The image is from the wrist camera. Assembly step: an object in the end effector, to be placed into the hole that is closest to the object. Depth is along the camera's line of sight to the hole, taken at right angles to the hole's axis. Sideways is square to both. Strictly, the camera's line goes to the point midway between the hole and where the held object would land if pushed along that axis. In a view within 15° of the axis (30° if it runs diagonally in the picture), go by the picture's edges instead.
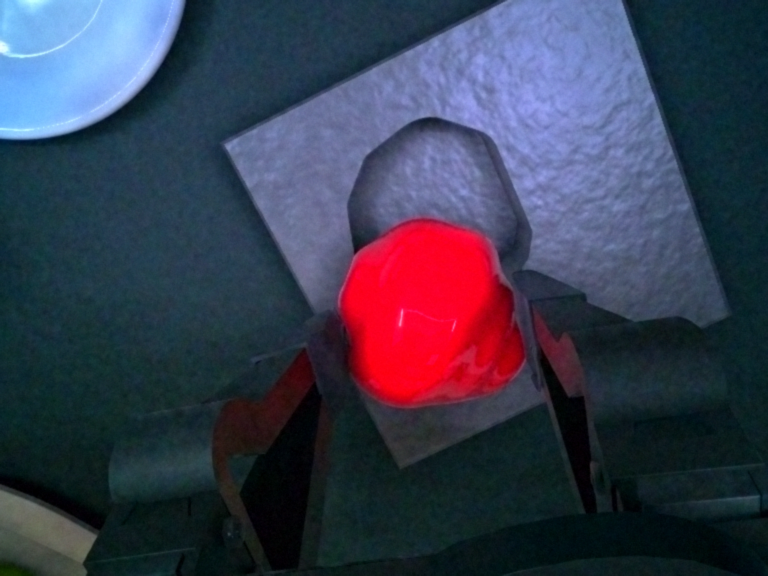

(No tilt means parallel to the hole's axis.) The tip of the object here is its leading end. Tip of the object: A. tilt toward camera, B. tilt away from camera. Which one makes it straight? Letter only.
B
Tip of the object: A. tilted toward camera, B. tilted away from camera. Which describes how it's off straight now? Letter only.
A
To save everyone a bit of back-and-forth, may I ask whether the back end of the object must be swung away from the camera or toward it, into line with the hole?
Toward
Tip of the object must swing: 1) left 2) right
1
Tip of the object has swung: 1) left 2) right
2
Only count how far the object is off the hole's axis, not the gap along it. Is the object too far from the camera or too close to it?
Too far from the camera, by 17.9 mm.
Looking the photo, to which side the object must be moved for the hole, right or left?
Right
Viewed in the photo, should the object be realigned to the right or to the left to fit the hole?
Right
